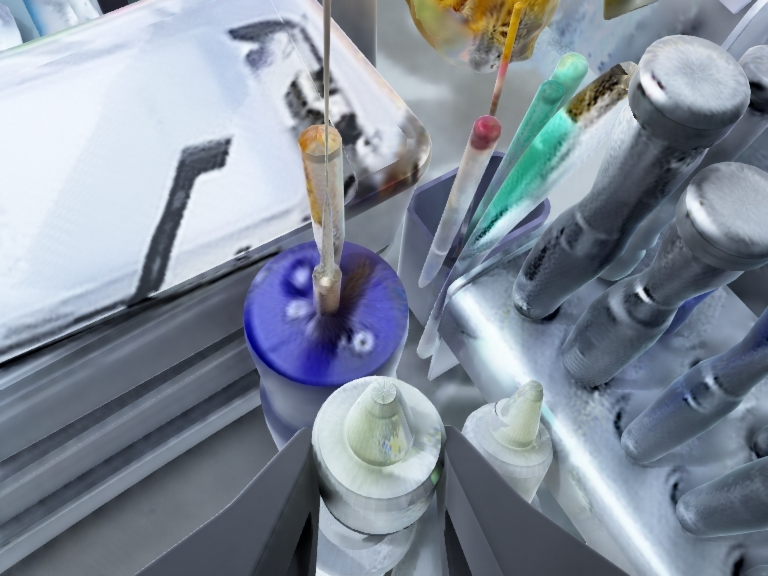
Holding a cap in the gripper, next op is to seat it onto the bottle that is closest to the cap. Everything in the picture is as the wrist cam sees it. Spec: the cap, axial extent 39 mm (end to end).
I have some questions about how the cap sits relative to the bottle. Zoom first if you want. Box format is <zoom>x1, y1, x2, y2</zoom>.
<zoom>200, 296, 480, 576</zoom>
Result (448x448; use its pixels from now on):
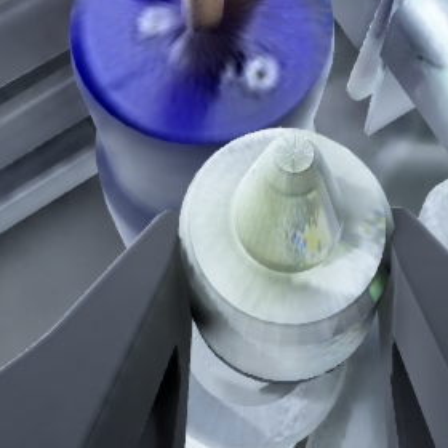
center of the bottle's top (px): (250, 315)
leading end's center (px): (281, 285)
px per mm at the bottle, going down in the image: 7.1
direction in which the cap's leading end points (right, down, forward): [-0.02, 0.55, 0.83]

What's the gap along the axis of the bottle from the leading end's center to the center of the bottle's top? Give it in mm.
Can't tell exactly from nearly end-on: about 25 to 42 mm. A look from the side would help.
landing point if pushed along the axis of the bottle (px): (275, 322)

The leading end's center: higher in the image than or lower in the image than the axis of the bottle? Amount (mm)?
lower, 0.9 mm

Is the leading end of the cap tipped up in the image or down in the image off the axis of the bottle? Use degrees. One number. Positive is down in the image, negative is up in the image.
7.4

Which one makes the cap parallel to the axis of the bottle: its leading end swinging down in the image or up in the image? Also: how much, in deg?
up, 7.4 degrees

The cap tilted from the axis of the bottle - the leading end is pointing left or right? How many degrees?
right, 1.0 degrees

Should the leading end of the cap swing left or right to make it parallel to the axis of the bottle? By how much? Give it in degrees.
left, 1.0 degrees

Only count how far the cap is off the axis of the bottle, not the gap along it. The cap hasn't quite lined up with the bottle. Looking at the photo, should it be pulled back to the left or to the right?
It should be pulled back to the left.

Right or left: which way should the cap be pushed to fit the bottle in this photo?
It should be pushed to the left.
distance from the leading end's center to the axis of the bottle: 3.8 mm
